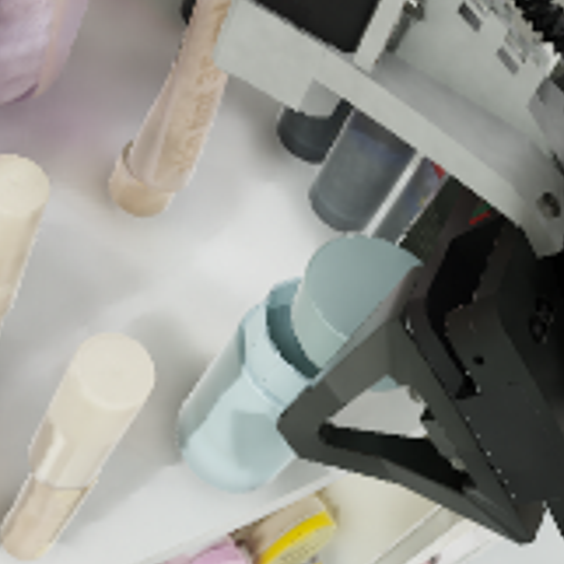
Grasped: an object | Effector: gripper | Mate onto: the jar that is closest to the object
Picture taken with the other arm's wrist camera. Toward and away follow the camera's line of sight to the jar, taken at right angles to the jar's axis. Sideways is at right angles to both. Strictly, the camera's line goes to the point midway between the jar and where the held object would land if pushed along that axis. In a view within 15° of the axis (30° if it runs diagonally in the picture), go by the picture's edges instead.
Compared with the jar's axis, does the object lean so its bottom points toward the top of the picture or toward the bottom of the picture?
Down
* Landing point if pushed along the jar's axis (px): (345, 349)
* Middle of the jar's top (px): (317, 330)
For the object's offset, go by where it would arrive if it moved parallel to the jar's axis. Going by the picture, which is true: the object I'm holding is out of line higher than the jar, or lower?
lower
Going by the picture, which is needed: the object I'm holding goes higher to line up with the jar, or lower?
higher
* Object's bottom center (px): (360, 330)
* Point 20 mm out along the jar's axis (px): (348, 289)
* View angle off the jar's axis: 43 deg
